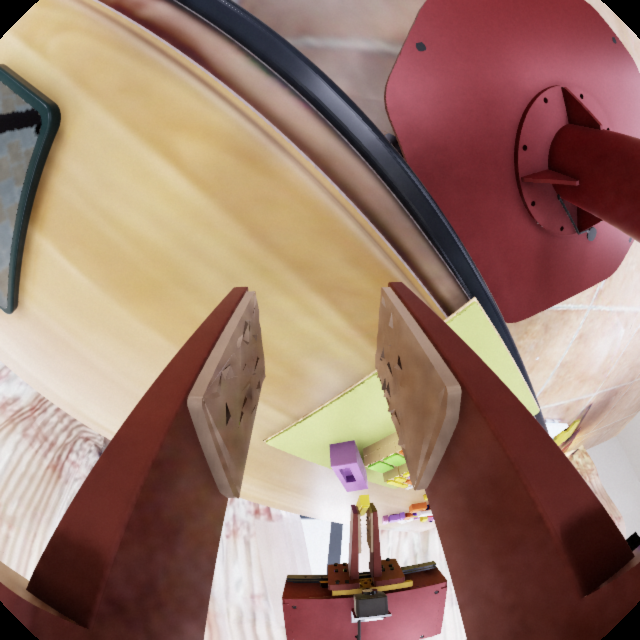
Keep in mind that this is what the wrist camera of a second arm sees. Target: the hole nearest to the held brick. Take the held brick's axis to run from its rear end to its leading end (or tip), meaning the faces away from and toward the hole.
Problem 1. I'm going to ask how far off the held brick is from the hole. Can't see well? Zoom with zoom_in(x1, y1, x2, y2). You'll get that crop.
zoom_in(300, 450, 400, 550)
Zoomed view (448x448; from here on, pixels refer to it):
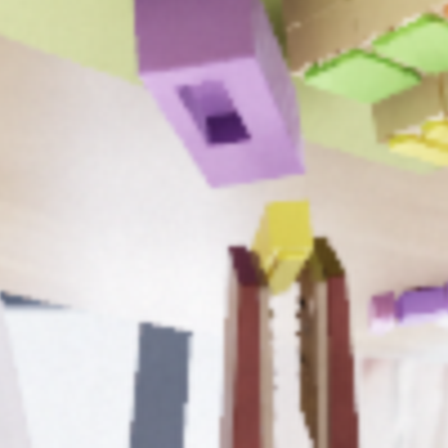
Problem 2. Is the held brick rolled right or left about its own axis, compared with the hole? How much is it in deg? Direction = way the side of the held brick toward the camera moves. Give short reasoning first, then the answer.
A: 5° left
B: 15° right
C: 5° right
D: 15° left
Across its leading end, its midline runs from [258, 226] to [297, 223]
Matched to the hole, that would run from [258, 227] to [297, 221]
So it's rolled about 15° right
Answer: B
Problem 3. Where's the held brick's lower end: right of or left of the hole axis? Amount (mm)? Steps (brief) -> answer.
Leading end at [277, 224], hole at [214, 115]
Gap along the axis ≈ 18.1 mm
Pushed straight in, it lands at [268, 143]
Its miss has a component of 50.7 px right
Scale that way ≈ 5.14 px/mm
Offset = 50.7 / 5.14 = 9.9 mm
Answer: right, 9.9 mm
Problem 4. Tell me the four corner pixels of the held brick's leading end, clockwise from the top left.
[266, 202], [308, 199], [288, 244], [250, 247]
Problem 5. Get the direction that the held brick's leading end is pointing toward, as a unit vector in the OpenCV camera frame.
[-0.03, -0.62, 0.79]
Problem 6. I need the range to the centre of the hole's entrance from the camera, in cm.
26.0 cm
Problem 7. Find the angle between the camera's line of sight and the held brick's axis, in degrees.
74°
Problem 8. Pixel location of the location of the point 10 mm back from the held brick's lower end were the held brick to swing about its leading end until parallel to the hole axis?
[283, 271]
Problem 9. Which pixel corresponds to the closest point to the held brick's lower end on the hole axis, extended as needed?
[222, 201]
